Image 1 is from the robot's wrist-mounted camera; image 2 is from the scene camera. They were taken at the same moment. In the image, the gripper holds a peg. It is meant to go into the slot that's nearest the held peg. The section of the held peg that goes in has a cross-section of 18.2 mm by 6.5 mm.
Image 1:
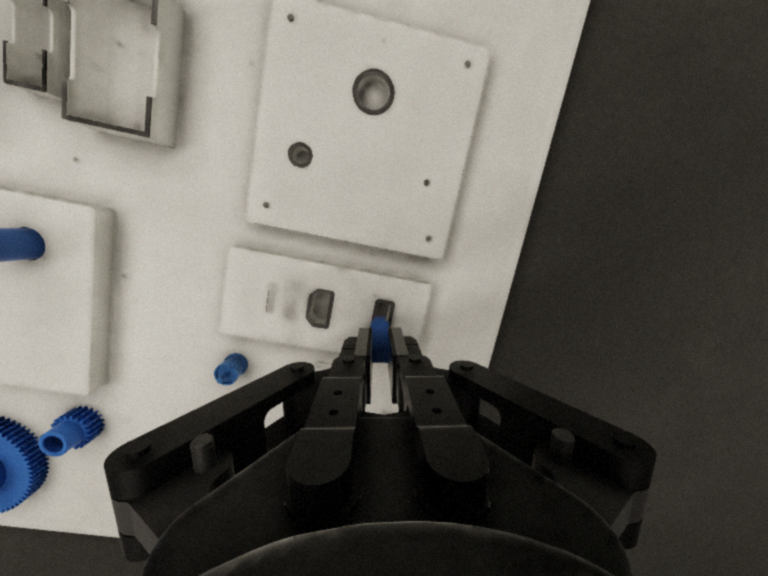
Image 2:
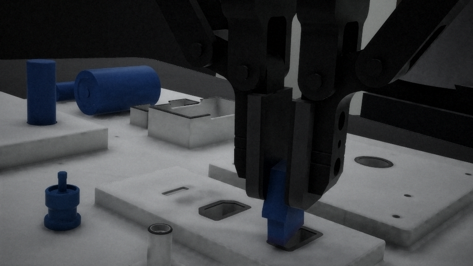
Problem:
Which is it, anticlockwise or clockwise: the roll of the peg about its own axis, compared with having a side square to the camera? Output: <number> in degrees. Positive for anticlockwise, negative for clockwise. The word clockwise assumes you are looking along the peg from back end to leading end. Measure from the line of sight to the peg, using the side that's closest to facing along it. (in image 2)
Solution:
-24.4

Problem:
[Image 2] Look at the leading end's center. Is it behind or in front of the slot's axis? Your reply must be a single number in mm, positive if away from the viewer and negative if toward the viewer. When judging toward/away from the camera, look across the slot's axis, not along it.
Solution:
-5

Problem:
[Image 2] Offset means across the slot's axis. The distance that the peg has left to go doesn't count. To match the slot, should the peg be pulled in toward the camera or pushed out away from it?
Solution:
Pushed out

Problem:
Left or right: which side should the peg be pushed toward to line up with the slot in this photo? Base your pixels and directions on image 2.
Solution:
right

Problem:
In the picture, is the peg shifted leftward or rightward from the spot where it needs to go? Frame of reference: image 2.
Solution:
It's shifted leftward.

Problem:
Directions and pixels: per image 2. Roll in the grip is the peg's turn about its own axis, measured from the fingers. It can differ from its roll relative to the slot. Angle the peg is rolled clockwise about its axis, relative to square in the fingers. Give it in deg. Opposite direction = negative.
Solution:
0.4

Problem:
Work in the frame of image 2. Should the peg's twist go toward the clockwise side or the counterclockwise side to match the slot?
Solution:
clockwise

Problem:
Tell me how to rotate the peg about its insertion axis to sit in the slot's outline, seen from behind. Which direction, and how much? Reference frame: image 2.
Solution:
Clockwise, 11.0 degrees

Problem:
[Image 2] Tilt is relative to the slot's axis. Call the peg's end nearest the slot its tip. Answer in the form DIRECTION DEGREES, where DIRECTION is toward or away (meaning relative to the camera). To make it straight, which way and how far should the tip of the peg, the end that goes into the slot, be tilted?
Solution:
toward 6.3

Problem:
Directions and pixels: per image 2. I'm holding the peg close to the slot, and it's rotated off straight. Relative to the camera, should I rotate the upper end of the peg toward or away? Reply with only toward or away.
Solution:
away
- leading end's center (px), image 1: (379,330)
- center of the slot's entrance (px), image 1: (381,319)
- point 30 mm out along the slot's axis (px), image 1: (384,336)
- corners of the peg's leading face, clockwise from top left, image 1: (373,316), (385,316), (384,344), (373,344)
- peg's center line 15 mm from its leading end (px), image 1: (379,343)
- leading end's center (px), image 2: (286,232)
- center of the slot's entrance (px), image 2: (295,237)
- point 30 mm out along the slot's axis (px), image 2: (303,161)
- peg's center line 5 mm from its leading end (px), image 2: (286,220)
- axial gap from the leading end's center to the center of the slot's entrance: 4 mm
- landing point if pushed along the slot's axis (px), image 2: (285,241)
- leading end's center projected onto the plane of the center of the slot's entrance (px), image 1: (379,328)

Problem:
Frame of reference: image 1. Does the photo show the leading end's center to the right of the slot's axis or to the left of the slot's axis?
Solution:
left

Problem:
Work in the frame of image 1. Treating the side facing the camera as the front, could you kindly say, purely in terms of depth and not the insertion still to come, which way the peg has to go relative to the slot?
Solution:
Toward the front

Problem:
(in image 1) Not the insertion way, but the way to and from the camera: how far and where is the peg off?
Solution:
5 mm too far from the camera
